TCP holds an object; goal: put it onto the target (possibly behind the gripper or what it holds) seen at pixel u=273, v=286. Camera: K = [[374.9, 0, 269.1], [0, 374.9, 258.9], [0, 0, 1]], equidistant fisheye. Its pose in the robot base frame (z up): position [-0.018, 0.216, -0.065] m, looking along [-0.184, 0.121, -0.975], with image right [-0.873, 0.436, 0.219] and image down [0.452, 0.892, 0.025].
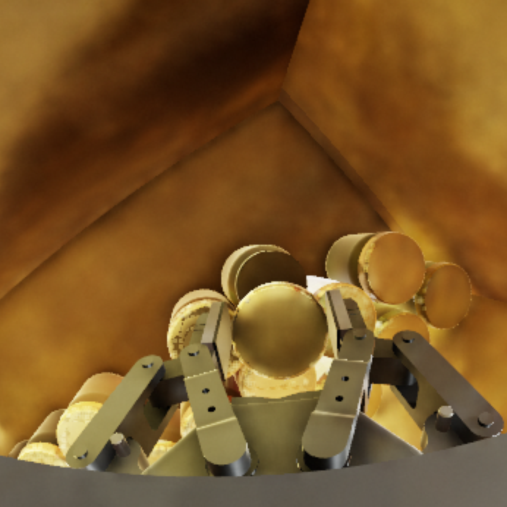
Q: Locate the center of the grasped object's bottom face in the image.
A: [280, 330]

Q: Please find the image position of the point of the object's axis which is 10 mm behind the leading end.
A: [279, 333]

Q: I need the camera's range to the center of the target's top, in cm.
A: 22.7 cm

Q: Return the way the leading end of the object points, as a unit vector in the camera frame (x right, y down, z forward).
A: [0.06, 0.05, 1.00]

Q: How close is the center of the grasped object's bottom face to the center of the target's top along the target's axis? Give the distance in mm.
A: Can't tell exactly when looking along the axis: about 13 to 37 mm. A side view would settle it.

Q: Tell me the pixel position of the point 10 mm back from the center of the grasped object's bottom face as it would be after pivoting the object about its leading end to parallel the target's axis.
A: [284, 334]

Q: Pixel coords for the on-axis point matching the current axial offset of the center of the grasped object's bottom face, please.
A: [287, 292]

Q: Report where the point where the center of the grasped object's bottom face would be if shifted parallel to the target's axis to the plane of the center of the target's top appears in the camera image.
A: [266, 319]

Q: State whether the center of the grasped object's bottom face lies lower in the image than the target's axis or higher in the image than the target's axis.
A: lower

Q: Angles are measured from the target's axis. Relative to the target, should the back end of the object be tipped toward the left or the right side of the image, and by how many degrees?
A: Toward the right side, 16 degrees

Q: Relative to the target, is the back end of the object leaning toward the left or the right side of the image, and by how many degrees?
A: Toward the left side, 16 degrees

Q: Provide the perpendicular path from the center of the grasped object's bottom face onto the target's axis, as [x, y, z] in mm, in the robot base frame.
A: [-12.7, -16.0, 0.0]

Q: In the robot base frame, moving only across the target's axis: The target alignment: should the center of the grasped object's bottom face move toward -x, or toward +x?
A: -x

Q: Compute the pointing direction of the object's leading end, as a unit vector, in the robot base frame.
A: [-0.21, 0.19, -0.96]

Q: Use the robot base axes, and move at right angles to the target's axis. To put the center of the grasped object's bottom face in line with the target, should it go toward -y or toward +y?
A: -y
